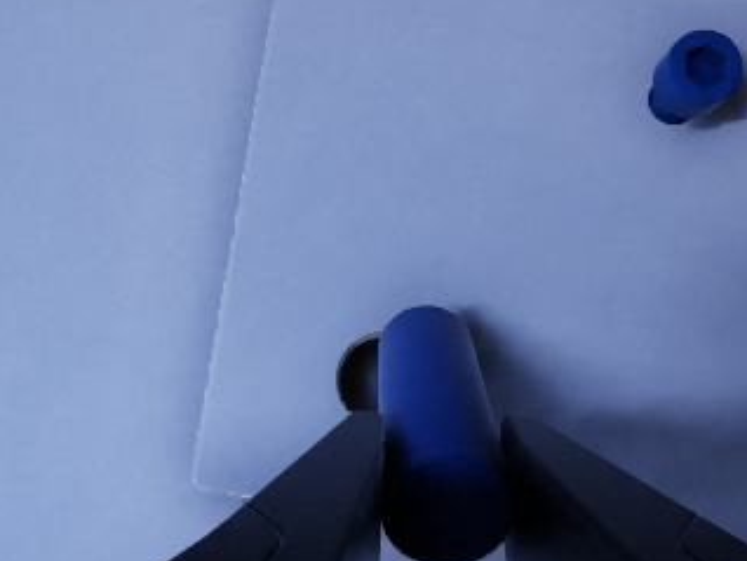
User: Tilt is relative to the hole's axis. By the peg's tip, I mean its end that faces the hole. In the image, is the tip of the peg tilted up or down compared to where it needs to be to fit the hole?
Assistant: up
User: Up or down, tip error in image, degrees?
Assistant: Up 27.0°
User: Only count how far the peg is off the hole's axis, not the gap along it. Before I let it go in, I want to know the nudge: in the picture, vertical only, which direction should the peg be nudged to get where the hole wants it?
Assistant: Down
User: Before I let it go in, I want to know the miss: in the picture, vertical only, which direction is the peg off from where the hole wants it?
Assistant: Up
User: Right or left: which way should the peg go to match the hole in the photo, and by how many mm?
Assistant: Left, 6.8 mm
